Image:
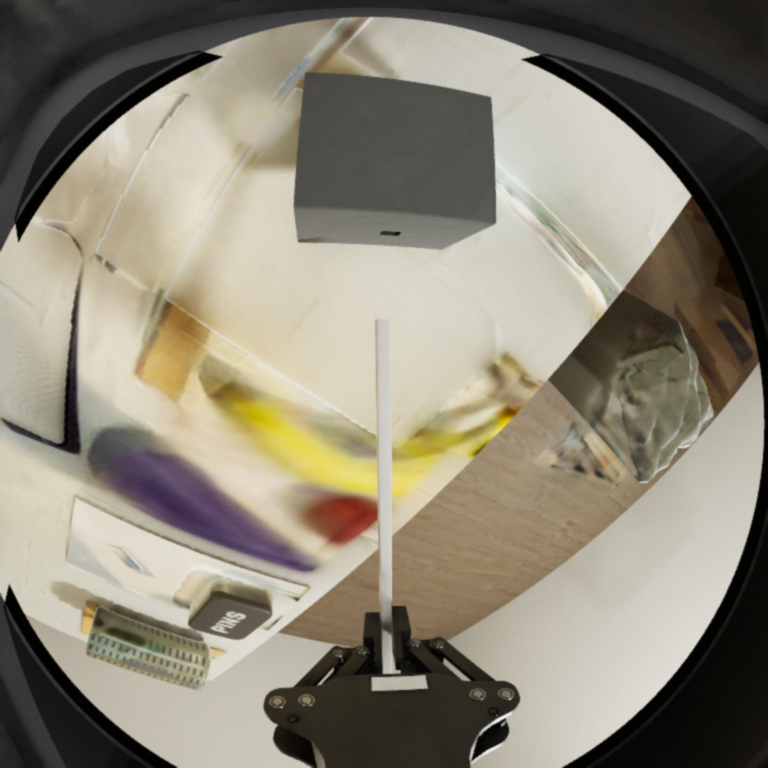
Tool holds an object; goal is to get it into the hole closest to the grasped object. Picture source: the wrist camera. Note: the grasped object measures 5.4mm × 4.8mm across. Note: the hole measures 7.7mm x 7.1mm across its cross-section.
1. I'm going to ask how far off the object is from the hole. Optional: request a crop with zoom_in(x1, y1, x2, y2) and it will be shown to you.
zoom_in(270, 190, 510, 430)
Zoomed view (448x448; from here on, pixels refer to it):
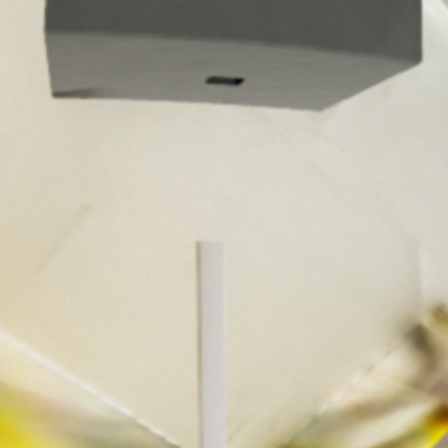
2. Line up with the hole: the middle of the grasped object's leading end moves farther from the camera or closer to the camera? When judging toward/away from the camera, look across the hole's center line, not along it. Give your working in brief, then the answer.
Leading end at [210, 241], hole at [224, 81]
Gap along the axis ≈ 34.3 mm
Pushed straight in, it lands at [214, 72]
Its miss has a component of 8.0 px closer to the camera
Scale that way ≈ 1.08 px/mm
Offset = 8.0 / 1.08 = 7.4 mm
Answer: farther
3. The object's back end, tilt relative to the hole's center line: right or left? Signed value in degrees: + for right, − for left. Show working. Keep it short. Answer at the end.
Leading end at [210, 241]
30 mm back along its center line: [211, 389]
If it were straight, that would be at [206, 389]
The difference has a component of 5.0 px right
At about 4.91 px/mm, that's 5.0 / 4.91 = 1.0 mm
Its back end leans asin(1.0 / 30) = 2° that way, so its leading end points left
Answer: +2
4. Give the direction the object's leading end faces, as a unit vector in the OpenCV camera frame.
[-0.01, -0.99, -0.16]
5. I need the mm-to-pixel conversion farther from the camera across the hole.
1.0
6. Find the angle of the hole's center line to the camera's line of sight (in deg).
77 degrees
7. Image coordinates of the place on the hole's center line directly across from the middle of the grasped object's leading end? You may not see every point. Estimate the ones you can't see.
[220, 241]
